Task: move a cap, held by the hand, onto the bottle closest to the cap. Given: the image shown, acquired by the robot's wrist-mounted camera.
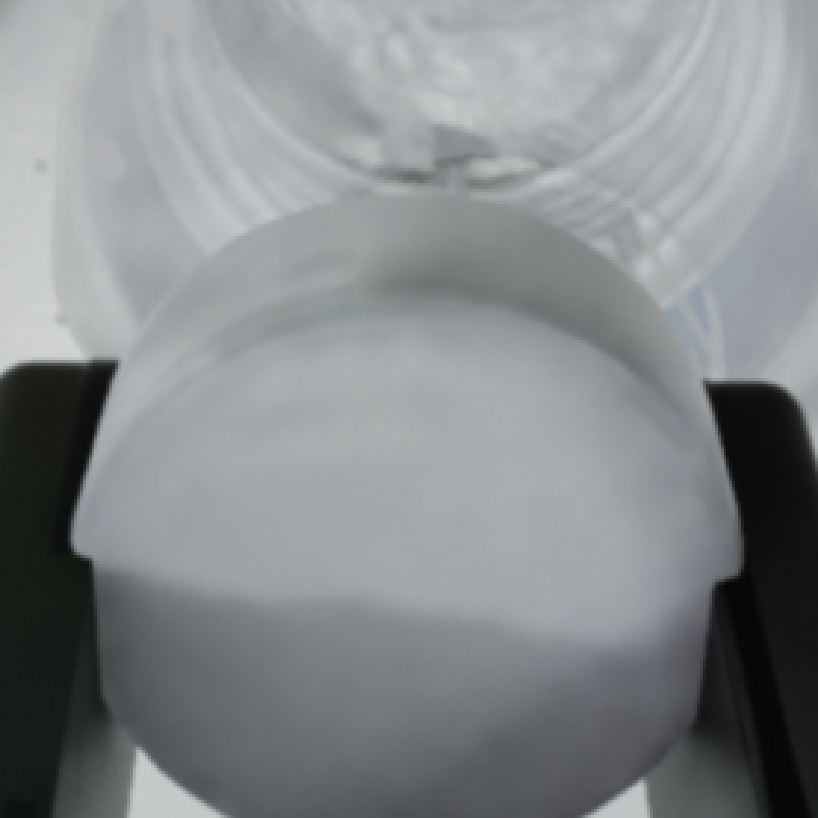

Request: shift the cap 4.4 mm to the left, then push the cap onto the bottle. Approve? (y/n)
No. That move goes the wrong way. Tilt the cap's tail end 7° toward the viewer, pivoting on its leading end. Shift the cap 4.4 mm to the right. Then push it straight on.
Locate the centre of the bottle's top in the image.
(498, 441)
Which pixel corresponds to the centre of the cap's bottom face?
(409, 468)
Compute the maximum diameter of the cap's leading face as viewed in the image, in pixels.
613 px
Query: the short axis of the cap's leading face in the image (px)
532 px
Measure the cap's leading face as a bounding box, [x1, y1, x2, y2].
[101, 185, 713, 717]
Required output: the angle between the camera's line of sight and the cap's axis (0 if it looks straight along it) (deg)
29°
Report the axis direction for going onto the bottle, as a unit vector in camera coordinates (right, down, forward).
[-0.03, -0.34, 0.94]
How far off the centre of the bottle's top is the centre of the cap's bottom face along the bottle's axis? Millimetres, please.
3.4 mm
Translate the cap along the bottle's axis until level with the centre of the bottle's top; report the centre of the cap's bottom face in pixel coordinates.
(410, 442)
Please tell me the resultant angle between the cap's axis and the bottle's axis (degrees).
7°
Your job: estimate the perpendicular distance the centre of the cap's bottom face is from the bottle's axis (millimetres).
4.4 mm
